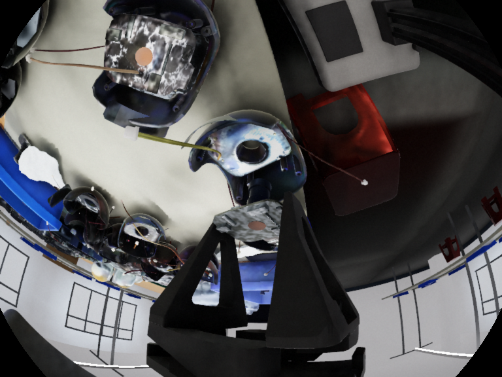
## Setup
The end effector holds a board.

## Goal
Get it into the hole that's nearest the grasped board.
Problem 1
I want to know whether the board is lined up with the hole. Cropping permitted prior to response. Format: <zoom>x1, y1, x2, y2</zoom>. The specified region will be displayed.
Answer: <zoom>190, 100, 320, 230</zoom>
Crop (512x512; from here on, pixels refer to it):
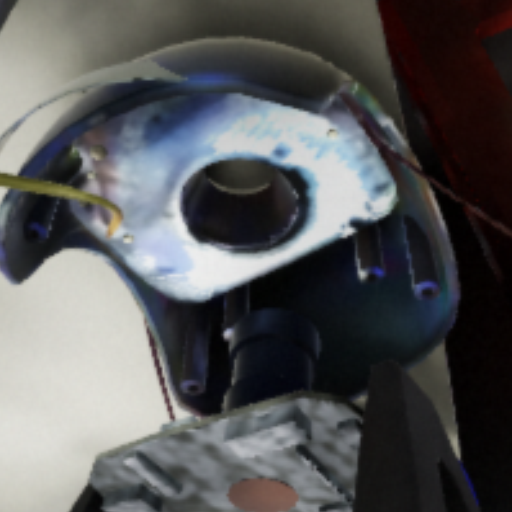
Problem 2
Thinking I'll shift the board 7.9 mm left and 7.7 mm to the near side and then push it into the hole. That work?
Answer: Not yet. Swing the board's tail end 3 degrees right, pivoting on its leading end. Then make that move, and push it straight in.
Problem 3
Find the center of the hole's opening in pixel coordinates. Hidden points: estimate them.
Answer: (238, 207)
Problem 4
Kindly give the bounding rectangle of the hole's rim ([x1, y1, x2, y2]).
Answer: [179, 159, 298, 250]
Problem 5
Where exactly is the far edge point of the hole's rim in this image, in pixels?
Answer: (238, 250)
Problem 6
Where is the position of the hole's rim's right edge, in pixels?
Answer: (298, 208)
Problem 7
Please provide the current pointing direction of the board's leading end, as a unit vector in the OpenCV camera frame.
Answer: [0.09, -0.75, 0.65]
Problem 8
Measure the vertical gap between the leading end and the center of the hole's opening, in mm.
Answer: 27.2 mm
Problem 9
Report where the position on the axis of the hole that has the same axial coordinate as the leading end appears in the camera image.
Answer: (232, 307)
